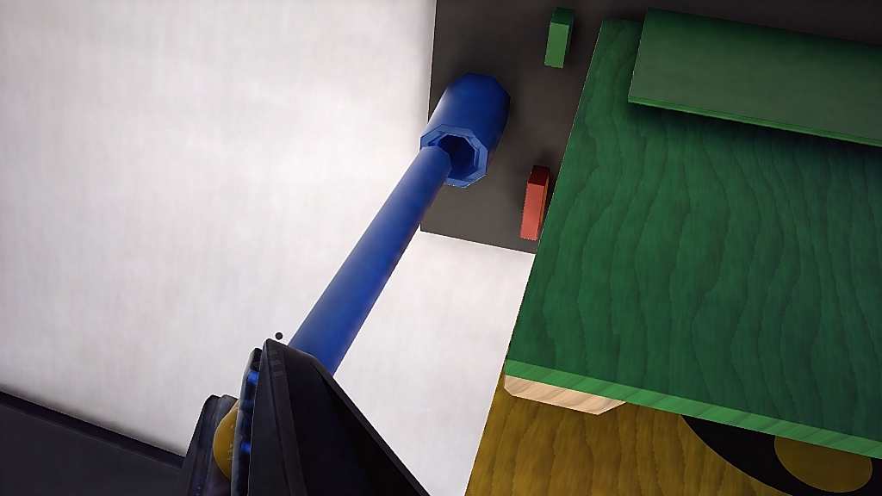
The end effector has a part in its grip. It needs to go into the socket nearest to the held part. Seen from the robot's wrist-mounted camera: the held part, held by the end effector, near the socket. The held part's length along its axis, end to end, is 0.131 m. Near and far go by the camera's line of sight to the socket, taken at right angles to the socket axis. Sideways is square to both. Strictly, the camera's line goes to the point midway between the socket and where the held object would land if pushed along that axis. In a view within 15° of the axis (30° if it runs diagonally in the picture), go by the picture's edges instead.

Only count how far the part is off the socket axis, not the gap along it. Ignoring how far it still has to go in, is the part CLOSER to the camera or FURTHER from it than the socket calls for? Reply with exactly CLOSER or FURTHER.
CLOSER

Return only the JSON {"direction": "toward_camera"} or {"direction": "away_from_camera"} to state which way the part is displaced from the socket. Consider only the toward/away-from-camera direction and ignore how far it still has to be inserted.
{"direction": "toward_camera"}

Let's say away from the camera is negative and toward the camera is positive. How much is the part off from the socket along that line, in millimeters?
+2 mm

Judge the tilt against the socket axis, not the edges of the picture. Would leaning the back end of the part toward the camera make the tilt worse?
Yes

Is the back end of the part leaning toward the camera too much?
Yes

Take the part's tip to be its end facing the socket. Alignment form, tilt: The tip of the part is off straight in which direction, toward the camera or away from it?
The tip is off straight by 11° away from the camera.

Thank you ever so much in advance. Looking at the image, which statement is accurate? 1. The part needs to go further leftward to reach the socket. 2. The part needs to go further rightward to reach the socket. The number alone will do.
2

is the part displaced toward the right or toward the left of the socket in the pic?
toward the left

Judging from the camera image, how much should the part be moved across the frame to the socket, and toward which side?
4 mm toward the right
